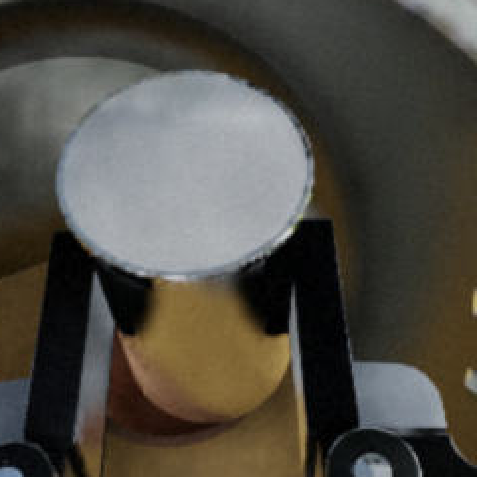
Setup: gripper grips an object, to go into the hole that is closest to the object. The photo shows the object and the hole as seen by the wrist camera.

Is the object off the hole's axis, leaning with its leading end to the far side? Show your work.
If it were straight, the object would be seen about 42° from end-on
It's seen about 24° from end-on
Its back end leans 42 - 24 = 18° to the near side, so its leading end points to the far side
So: yes

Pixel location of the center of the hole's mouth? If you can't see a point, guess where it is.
(175, 367)

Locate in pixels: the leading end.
(209, 345)

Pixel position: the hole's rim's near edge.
(183, 435)

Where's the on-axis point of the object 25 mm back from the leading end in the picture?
(201, 286)

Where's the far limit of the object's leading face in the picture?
(198, 275)

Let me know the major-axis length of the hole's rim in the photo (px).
165

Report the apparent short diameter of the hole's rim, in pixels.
126

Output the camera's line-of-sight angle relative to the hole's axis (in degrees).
40

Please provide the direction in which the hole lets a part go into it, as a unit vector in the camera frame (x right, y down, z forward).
[0.05, 0.76, 0.65]

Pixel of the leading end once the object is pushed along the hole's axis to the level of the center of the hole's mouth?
(211, 362)
